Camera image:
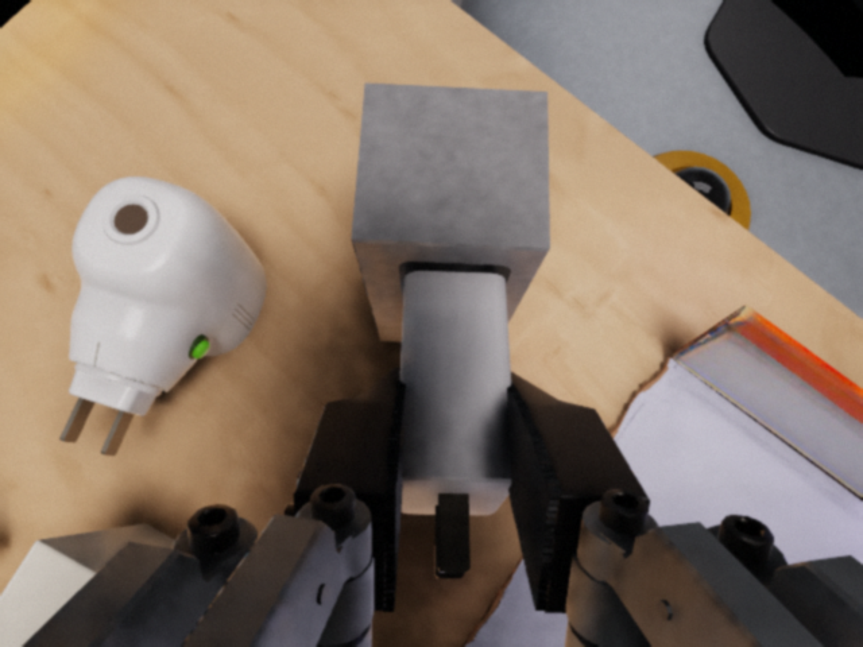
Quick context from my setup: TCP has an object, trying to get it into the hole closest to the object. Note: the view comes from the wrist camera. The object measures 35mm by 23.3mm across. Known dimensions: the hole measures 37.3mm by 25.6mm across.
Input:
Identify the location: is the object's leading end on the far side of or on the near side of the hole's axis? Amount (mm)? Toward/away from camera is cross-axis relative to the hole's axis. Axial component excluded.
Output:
1.0 mm to the far side
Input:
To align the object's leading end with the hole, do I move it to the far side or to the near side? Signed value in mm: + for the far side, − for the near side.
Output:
-1.0
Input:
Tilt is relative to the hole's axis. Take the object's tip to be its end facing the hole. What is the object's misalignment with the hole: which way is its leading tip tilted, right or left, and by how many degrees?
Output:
Left, 2 degrees
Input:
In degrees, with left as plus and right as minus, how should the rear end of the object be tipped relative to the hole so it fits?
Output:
+2°
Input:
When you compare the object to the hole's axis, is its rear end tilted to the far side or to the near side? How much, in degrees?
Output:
13 degrees to the near side
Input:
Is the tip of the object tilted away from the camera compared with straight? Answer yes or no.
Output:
yes
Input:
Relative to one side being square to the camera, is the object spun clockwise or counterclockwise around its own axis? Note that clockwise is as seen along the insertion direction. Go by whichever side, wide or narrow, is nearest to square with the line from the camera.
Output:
clockwise
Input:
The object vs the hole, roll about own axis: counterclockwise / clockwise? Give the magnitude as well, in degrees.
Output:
1 degree clockwise
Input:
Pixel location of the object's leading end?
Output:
(450, 307)
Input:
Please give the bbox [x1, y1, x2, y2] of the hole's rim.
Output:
[398, 260, 513, 314]
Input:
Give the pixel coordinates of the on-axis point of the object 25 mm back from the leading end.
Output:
(450, 401)
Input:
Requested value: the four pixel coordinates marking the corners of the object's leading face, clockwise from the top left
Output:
(404, 266), (507, 270), (487, 340), (404, 337)
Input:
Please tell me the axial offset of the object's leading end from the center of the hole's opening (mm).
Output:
4.2
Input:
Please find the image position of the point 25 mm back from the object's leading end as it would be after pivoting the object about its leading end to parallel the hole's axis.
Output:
(447, 407)
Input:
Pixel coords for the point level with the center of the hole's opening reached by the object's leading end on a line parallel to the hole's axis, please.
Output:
(451, 291)
